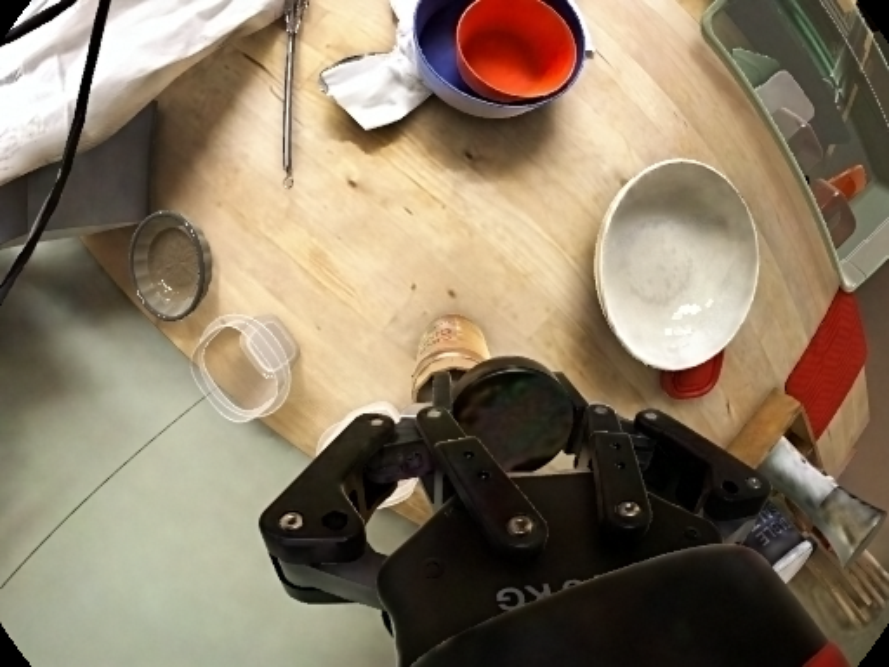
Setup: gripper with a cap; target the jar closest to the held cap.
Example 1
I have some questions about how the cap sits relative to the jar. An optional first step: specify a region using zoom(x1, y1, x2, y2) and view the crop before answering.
zoom(360, 240, 640, 520)
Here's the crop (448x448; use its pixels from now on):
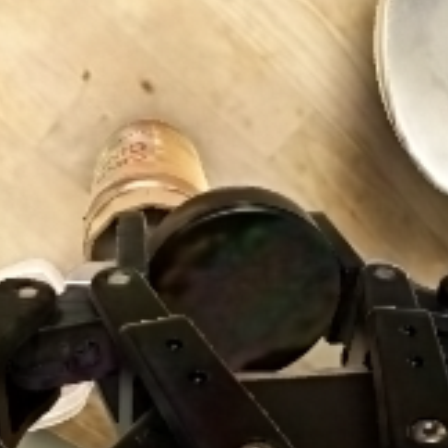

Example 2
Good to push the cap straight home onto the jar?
Not yet. Move the cap 21.7 mm to the left and 7.9 mm further from the camera. Then push it straight on.

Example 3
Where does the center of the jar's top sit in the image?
(153, 266)

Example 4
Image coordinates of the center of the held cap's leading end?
(235, 272)

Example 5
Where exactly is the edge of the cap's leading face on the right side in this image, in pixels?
(325, 252)

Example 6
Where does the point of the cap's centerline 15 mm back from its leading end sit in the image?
(245, 304)

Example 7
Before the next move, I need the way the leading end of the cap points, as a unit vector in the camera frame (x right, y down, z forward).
[0.00, -0.29, 0.96]

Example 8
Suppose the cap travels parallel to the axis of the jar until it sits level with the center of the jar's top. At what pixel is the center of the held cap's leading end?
(220, 228)

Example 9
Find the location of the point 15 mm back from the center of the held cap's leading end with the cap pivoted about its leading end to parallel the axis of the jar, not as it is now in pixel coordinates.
(245, 303)
